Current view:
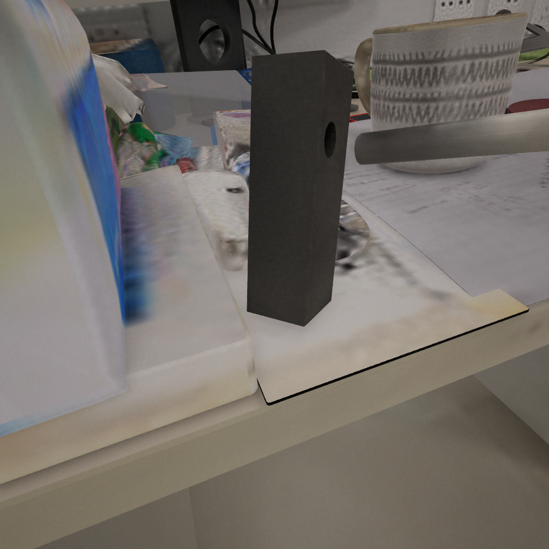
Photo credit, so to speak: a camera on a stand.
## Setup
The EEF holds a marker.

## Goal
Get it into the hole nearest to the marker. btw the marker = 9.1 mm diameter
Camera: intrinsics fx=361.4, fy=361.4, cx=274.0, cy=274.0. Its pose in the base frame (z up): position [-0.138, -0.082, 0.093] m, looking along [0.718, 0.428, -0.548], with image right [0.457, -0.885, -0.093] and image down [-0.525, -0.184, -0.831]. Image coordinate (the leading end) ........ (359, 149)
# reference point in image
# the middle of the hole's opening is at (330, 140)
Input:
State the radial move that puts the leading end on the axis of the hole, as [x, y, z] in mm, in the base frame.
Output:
[0.7, 0.0, 2.3]

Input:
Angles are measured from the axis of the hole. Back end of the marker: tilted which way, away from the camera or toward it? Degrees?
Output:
Toward the camera, 10°

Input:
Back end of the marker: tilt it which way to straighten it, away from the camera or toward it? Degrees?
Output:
Away from the camera, 10°

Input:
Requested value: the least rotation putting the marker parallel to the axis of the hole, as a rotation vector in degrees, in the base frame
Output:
[10, 0, 8]

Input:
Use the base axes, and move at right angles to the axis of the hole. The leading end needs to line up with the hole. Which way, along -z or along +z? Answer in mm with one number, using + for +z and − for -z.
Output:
2.3

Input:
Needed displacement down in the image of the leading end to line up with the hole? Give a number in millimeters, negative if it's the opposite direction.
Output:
-2.5

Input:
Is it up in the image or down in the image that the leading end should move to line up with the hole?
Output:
Up

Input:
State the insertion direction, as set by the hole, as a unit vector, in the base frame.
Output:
[0.00, 1.00, 0.00]
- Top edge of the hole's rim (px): (331, 121)
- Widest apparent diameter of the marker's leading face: 32 px
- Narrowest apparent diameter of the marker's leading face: 13 px
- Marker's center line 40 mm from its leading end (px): (520, 133)
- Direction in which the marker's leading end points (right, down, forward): [-0.79, -0.11, 0.61]
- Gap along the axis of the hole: 9.5 mm
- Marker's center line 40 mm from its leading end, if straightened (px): (516, 155)
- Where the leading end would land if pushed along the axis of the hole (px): (329, 148)
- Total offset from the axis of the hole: 2.5 mm
